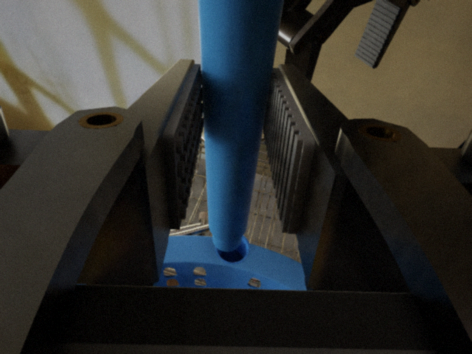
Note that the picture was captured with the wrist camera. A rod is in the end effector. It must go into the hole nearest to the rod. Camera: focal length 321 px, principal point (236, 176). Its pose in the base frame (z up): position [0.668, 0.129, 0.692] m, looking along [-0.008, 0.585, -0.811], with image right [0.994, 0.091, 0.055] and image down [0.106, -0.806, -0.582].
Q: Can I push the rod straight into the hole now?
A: Not yet. Move the rod 3.9 mm to the right and 1.9 mm further from the camera. Then guide it straight in.
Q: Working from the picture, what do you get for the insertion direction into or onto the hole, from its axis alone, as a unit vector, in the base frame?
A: [0.00, 0.00, -1.00]
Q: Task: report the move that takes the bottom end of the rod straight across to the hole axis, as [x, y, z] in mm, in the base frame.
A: [3.8, 1.9, 0.0]
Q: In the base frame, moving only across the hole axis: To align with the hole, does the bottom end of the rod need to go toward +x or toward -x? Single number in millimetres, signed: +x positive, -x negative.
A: 3.8
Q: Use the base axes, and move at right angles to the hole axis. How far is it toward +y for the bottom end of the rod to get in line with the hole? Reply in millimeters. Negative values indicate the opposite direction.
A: 1.9
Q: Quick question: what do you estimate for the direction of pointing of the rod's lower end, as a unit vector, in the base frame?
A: [0.01, -0.02, -1.00]
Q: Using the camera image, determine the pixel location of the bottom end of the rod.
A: (227, 238)
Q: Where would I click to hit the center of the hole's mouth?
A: (232, 247)
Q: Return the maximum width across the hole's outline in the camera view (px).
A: 30 px
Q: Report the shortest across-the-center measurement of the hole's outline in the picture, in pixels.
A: 28 px
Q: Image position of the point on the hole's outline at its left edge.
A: (217, 245)
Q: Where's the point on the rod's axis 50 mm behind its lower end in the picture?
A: (229, 191)
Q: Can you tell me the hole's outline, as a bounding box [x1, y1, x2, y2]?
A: [217, 233, 247, 262]
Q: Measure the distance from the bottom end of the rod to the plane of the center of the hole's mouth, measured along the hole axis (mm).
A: 16.2 mm
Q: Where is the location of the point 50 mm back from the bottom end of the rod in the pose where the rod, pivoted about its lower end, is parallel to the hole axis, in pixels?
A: (230, 193)
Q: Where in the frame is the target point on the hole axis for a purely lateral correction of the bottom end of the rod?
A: (233, 236)
